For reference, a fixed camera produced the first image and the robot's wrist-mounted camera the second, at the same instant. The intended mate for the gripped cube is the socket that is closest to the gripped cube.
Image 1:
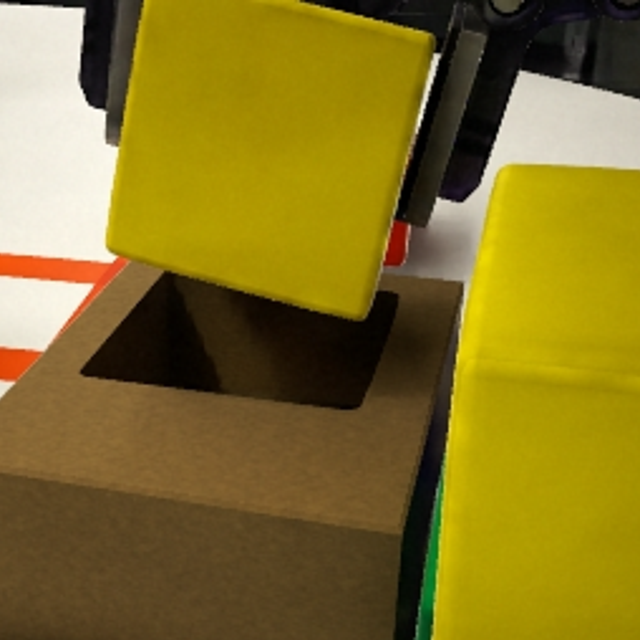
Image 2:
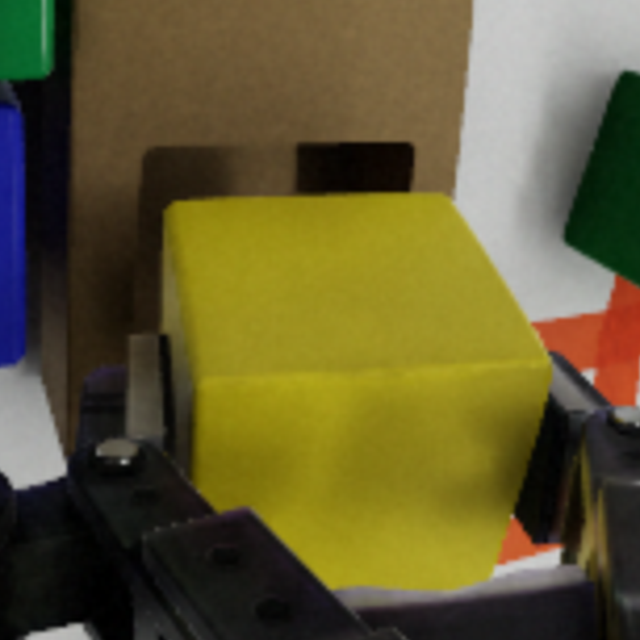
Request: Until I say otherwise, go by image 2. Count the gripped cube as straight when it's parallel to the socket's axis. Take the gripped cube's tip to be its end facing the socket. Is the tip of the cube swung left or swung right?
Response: It's swung right.
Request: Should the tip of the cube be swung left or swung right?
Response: It should be swung left.
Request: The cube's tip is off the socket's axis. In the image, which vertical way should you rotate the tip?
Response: Down
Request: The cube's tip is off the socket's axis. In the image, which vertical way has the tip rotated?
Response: Up
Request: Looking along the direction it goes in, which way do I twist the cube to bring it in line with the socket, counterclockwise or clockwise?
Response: Twist it 4.0° clockwise.
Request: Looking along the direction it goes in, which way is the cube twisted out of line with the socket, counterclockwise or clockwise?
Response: It's twisted 4.0° counterclockwise out of line.
